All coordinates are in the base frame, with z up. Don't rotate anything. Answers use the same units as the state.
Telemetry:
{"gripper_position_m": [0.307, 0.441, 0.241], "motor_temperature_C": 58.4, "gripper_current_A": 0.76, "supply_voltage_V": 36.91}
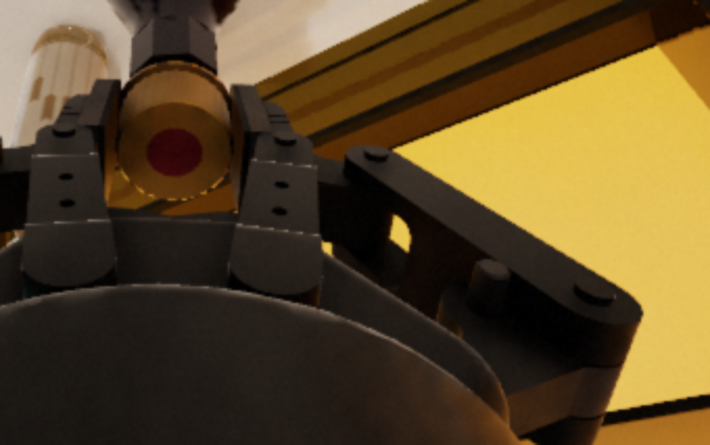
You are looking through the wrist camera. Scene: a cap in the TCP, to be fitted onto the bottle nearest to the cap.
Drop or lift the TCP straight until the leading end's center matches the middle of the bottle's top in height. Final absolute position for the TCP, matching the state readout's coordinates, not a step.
[0.307, 0.441, 0.233]
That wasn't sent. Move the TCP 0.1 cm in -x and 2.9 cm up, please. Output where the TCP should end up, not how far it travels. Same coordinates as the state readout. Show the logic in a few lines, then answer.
Now at [0.307, 0.441, 0.241]
Move by [-0.001, 0.000, 0.029]
x: 0.307 - 0.001 = 0.306
y: 0.441 + 0.000 = 0.441
z: 0.241 + 0.029 = 0.270
=> [0.306, 0.441, 0.270]
